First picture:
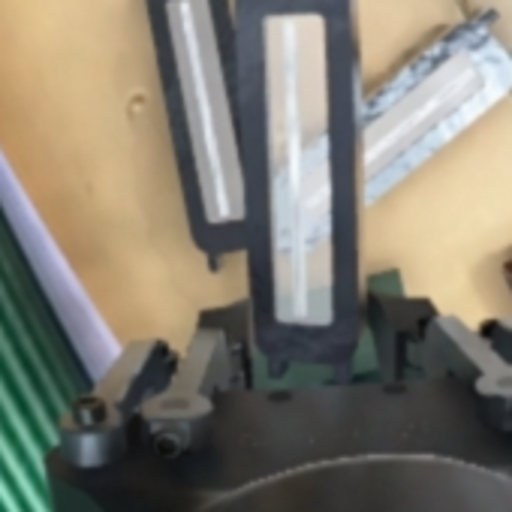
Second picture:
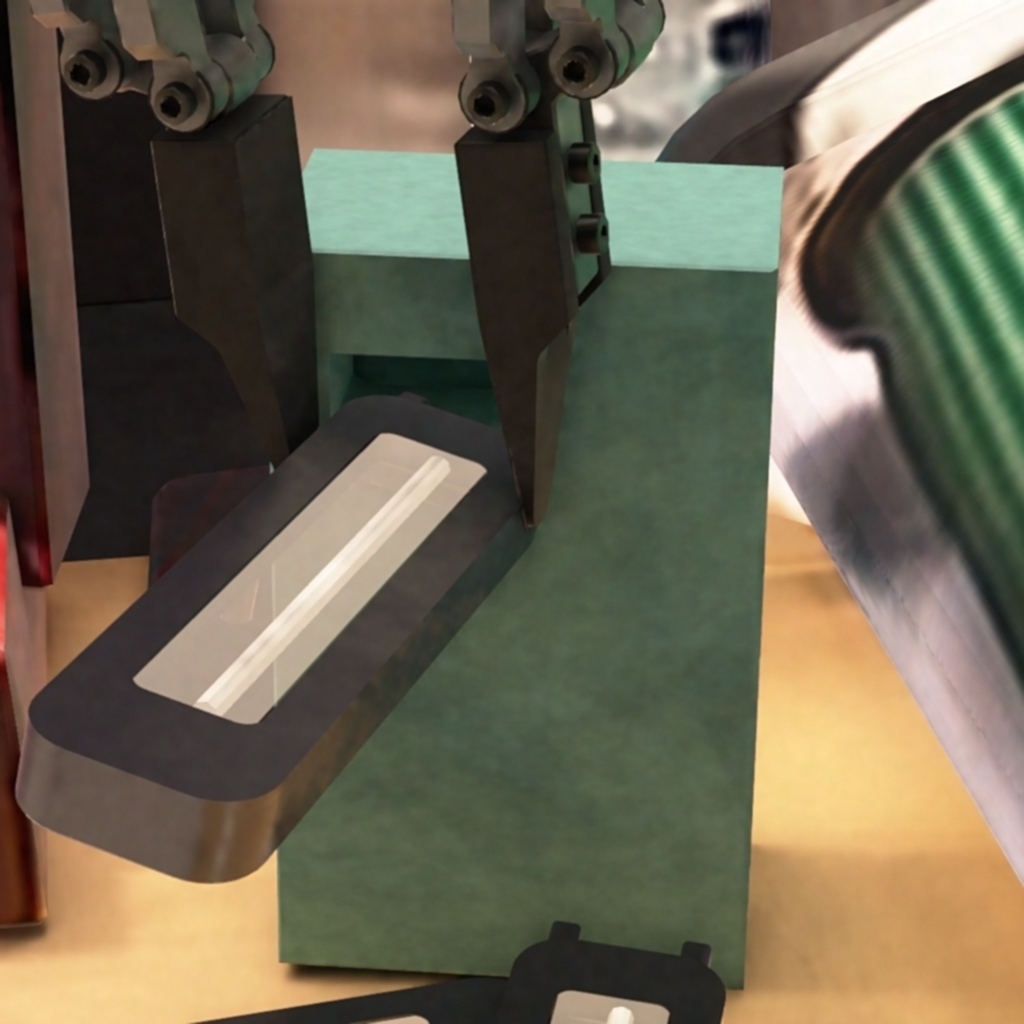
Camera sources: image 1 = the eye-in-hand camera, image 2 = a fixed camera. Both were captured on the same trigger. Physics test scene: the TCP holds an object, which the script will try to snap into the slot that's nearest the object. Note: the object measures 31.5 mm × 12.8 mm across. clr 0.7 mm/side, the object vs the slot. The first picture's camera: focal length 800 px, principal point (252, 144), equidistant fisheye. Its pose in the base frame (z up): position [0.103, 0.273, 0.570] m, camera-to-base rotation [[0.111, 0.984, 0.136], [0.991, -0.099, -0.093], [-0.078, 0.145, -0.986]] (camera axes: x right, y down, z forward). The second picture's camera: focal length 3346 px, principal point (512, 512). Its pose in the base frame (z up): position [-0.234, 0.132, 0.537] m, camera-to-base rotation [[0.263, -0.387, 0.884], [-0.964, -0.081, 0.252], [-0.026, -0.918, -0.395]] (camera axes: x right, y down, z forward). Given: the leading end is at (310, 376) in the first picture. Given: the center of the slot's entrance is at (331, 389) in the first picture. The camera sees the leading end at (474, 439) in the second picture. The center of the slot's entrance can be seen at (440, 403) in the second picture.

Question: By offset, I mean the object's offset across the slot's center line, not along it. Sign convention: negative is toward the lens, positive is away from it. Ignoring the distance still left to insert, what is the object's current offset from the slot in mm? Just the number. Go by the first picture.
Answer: 4.7

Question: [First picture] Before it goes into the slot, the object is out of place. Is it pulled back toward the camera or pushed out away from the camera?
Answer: Pushed out

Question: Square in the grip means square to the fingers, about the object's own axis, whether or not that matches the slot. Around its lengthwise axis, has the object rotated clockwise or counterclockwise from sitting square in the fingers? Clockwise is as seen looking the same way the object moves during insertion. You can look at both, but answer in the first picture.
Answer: clockwise

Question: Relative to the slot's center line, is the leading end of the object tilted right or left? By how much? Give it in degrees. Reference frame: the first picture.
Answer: left, 14 deg

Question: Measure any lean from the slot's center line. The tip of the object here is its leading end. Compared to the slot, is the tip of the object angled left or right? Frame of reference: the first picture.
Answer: Left.

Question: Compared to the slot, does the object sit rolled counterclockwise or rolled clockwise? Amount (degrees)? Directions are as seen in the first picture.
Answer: clockwise, 11 deg

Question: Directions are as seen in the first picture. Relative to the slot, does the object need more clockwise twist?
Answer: No.

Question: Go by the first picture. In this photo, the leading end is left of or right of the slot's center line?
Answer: left

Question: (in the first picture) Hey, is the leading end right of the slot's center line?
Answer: no

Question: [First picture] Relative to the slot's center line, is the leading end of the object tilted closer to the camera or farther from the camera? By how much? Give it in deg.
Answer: farther, 2 deg

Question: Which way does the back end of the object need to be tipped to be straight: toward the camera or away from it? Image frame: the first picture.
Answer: The back end needs to be tipped away from the camera.
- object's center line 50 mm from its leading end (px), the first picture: (305, 213)
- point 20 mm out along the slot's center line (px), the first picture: (313, 329)
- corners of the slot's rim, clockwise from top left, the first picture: (279, 391), (385, 366), (387, 387), (274, 412)
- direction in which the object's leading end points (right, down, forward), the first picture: [0.05, 0.99, 0.15]
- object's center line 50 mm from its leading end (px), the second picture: (349, 571)
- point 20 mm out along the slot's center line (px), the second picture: (425, 454)
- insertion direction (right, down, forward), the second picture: [0.09, -0.40, 0.91]
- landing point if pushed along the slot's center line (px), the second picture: (476, 429)
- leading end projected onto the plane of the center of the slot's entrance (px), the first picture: (314, 387)
